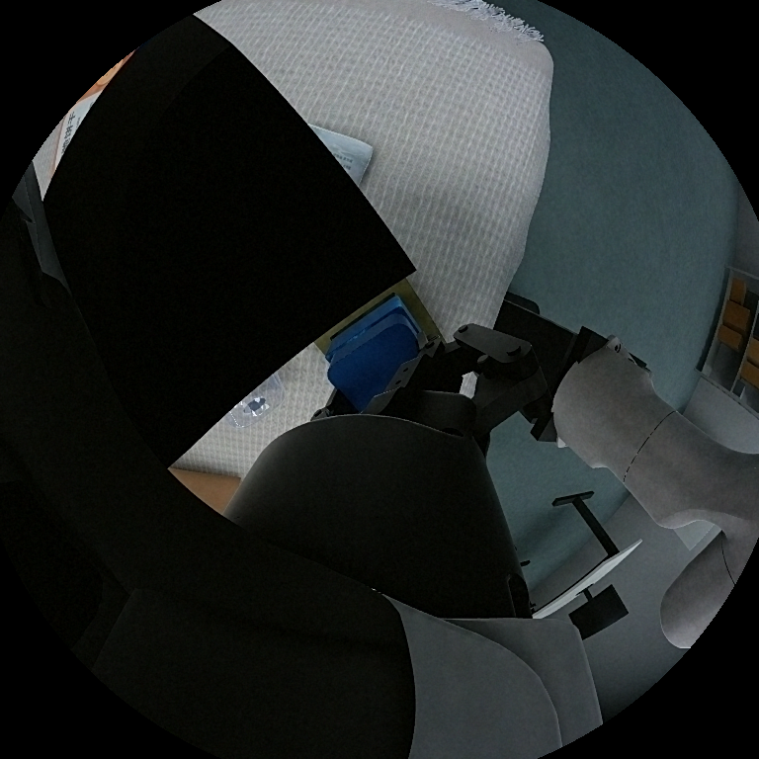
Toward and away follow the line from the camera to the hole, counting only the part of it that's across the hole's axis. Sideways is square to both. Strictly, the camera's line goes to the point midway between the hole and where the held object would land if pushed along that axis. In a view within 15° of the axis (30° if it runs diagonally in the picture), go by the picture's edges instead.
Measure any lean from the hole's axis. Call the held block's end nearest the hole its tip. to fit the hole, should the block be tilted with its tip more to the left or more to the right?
left
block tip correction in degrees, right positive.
-8
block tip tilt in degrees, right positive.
8
